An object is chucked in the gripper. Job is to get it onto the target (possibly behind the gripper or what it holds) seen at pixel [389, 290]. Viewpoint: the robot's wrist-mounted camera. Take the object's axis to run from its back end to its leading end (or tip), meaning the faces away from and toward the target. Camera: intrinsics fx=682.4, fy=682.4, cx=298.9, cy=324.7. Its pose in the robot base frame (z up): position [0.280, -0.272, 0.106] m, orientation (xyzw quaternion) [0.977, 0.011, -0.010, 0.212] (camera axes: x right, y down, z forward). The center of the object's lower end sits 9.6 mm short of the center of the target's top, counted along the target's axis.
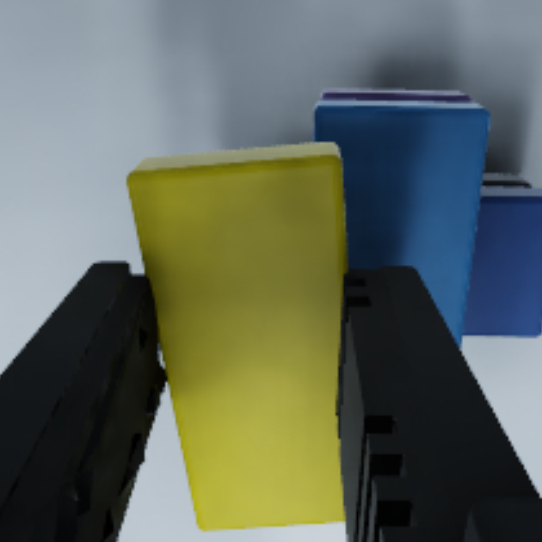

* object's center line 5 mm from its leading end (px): [259, 364]
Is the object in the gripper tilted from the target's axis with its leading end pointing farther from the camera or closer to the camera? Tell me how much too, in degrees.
2.7° closer
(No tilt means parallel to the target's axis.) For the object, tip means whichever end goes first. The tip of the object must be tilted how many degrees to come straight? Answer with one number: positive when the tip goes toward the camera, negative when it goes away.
-2.7°
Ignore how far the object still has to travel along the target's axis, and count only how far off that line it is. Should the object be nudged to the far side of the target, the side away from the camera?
No
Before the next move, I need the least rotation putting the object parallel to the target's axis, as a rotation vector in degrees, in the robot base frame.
[-3, -1, 0]
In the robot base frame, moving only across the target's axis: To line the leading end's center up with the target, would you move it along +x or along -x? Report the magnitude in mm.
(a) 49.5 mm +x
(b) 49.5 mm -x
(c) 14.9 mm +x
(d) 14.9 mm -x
c
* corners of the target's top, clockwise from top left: [312, 103], [495, 107], [451, 441], [304, 437]
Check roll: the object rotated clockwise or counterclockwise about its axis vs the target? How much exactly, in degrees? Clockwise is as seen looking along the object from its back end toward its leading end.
6.0° counterclockwise
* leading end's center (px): [262, 341]
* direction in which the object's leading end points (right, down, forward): [0.00, -0.46, 0.89]
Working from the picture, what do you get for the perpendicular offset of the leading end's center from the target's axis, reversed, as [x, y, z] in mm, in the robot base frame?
[14.9, 2.7, 0.0]
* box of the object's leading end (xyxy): [137, 138, 359, 496]
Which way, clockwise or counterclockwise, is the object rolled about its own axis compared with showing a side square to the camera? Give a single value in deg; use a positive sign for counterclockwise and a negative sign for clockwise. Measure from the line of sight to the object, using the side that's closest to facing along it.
11.6
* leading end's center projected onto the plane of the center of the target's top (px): [267, 307]
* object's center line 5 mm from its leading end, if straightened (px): [258, 362]
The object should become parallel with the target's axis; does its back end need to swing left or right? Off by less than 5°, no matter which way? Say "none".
none
